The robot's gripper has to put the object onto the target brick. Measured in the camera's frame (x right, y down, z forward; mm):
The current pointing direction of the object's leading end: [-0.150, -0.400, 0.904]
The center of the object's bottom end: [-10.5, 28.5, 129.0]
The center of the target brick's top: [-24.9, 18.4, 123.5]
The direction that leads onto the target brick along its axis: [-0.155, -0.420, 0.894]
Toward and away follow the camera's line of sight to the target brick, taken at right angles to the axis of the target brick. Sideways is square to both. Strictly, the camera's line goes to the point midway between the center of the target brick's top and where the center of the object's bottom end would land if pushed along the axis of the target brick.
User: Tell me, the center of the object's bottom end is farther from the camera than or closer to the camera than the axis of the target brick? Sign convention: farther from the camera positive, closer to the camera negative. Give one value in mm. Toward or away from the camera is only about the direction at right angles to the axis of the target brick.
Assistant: 11.2
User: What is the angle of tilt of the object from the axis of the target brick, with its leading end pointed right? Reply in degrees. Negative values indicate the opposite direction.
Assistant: 0
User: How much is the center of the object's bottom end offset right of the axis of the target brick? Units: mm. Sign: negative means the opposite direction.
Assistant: 14.5
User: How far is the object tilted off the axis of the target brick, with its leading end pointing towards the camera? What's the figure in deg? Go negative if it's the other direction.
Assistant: -1
